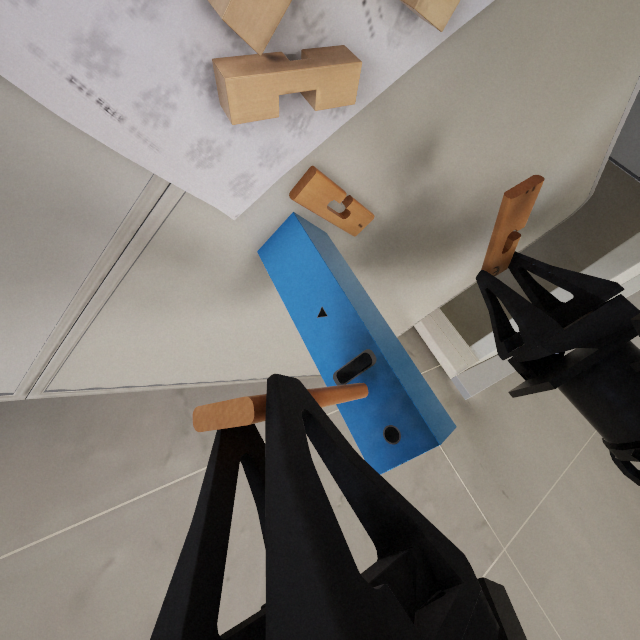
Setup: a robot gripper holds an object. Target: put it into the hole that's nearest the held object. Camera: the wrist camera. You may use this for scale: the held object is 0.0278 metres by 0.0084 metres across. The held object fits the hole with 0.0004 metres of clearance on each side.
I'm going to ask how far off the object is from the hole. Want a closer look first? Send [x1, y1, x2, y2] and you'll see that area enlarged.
[180, 250, 430, 500]
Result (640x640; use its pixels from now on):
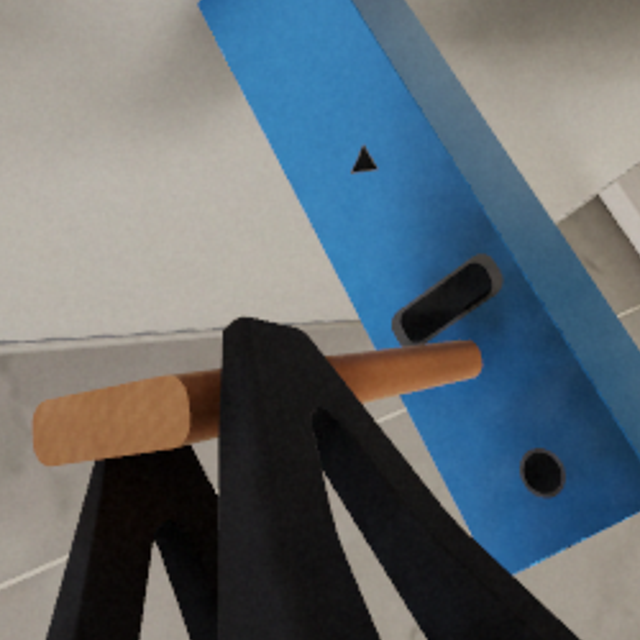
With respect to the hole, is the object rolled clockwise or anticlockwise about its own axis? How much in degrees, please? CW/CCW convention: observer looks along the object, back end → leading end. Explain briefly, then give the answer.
Across its leading end, its midline runs from (420, 347) to (428, 385)
Matched to the hole, that would run from (415, 350) to (433, 383)
So it's rolled about 20° clockwise
=> 20° clockwise
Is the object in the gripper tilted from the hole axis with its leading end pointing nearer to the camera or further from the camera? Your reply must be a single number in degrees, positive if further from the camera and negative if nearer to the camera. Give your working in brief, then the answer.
If it were straight, the object would be seen about 29° from end-on
It's seen about 26° from end-on
Its back end leans 29 - 26 = 3° nearer to the camera, so its leading end points further from the camera
=> +3
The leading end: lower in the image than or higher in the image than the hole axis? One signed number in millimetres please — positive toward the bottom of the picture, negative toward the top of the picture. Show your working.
Leading end at (424, 366), hole at (444, 303)
Gap along the axis ≈ 21.7 mm
Pushed straight in, it lands at (466, 357)
Its miss has a component of 56.9 px toward the bottom of the picture
Scale that way ≈ 4.05 px/mm
Offset = 56.9 / 4.05 = 14.0 mm
=> +14.0
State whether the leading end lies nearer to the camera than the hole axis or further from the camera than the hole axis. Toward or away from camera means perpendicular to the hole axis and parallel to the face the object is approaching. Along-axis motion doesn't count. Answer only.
Nearer
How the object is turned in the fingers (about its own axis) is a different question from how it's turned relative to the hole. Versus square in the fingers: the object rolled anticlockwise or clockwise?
Clockwise
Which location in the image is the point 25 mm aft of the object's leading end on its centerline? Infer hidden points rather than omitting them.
(370, 376)
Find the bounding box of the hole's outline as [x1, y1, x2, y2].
[401, 262, 491, 342]
